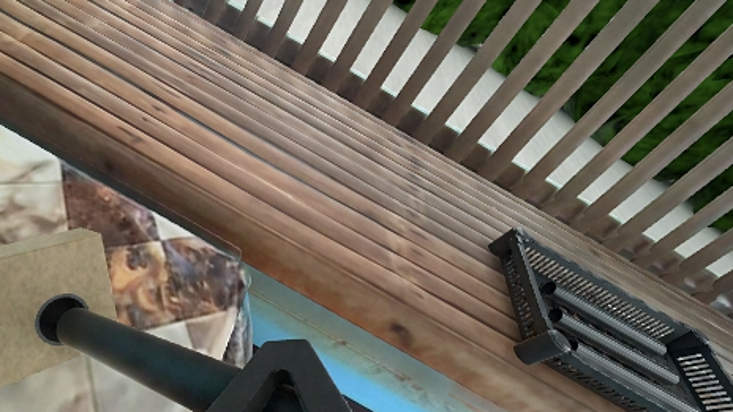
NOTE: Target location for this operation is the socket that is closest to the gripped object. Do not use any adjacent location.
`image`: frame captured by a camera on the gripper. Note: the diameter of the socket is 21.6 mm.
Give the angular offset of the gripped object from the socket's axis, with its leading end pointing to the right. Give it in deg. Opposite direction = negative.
-16
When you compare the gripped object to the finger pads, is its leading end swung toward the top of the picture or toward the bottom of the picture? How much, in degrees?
up, 1 degree
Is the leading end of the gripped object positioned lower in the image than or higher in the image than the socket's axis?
lower
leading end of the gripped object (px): (73, 326)
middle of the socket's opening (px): (63, 319)
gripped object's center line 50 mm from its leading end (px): (139, 355)
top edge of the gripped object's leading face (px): (73, 307)
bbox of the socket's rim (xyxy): [38, 296, 86, 342]
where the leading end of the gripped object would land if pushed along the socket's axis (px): (71, 322)
